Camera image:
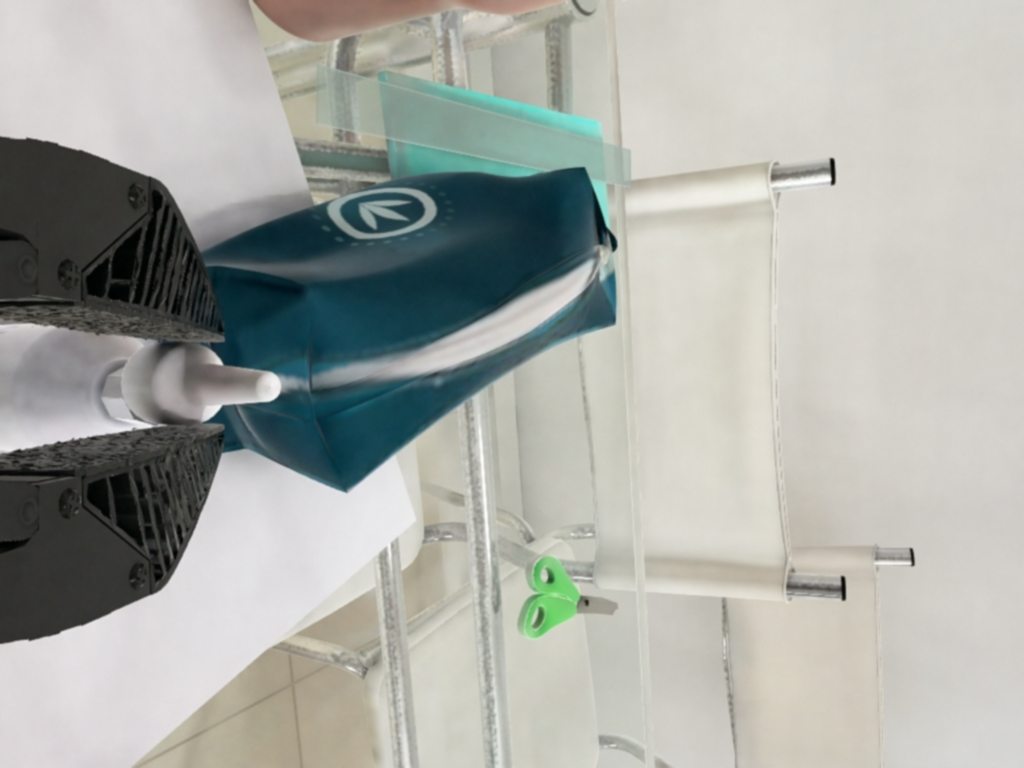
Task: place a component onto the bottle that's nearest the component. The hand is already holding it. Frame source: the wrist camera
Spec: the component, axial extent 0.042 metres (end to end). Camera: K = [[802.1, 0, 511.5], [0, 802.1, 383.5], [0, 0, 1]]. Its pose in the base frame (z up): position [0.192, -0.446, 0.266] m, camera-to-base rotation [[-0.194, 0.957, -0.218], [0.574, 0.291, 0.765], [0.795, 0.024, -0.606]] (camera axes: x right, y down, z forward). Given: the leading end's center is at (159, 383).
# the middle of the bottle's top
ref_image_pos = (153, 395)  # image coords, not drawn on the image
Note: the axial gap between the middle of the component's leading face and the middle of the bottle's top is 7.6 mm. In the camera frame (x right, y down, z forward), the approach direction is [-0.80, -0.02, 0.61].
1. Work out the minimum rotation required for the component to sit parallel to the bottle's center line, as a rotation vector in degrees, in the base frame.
[1, 1, 0]
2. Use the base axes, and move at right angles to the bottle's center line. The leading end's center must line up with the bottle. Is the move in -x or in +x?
+x
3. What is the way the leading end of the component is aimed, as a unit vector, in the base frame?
[0.01, -0.01, -1.00]
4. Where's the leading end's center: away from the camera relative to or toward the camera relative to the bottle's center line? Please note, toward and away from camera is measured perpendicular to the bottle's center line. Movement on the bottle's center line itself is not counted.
Toward
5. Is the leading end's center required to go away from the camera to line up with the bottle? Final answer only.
Yes
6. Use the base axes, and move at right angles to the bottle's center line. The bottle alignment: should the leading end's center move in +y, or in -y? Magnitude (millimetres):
3.5 mm +y
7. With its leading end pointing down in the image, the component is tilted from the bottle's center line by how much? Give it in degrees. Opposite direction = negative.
0
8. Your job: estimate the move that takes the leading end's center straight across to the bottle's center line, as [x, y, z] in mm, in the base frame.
[2.3, 3.5, 0.0]
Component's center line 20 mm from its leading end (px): (208, 384)
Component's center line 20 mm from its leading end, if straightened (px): (207, 385)
